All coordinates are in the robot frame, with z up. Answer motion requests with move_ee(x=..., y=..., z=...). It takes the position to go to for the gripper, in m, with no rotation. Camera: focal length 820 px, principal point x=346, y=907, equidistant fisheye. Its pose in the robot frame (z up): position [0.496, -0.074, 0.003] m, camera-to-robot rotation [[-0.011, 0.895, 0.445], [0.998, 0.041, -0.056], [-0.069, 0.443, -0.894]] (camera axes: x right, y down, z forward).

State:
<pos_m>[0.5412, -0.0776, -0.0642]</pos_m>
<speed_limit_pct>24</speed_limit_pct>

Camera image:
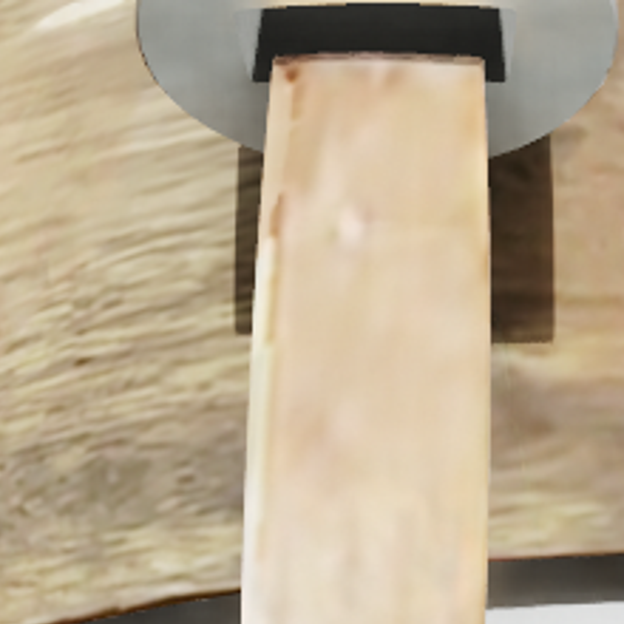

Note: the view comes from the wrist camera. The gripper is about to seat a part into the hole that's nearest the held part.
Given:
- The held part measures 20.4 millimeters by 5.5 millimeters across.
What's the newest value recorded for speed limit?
24%
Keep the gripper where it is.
move_ee(x=0.5412, y=-0.0776, z=-0.0642)
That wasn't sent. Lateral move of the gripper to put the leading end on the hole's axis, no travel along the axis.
move_ee(x=0.5402, y=-0.0777, z=-0.0607)
